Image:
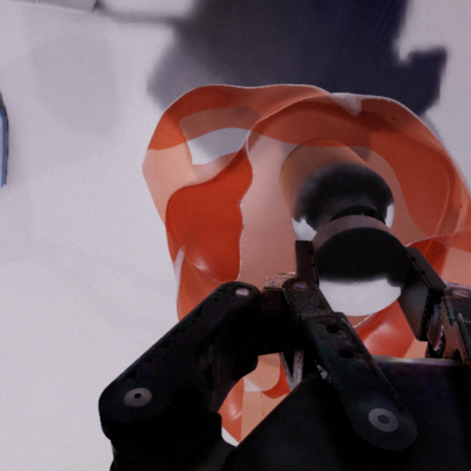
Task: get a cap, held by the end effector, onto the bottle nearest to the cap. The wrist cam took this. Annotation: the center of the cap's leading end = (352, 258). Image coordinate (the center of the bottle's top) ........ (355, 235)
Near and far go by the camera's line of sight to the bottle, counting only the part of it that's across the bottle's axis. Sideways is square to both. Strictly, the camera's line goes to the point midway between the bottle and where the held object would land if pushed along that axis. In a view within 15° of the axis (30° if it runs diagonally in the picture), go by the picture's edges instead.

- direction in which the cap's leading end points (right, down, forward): [0.04, -0.39, 0.92]
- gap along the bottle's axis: 26.0 mm
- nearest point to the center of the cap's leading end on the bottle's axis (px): (372, 261)
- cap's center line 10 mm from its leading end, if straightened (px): (359, 270)
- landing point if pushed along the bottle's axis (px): (338, 232)
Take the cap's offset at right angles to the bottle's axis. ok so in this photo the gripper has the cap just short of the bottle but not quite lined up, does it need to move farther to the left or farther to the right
farther to the right
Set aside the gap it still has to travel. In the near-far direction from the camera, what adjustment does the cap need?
Move it farther from the camera.
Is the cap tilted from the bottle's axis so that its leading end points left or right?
right
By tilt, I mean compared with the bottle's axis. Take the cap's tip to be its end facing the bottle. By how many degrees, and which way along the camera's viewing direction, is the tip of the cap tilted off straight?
7.1° away from the camera
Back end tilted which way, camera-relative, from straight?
Toward the camera.
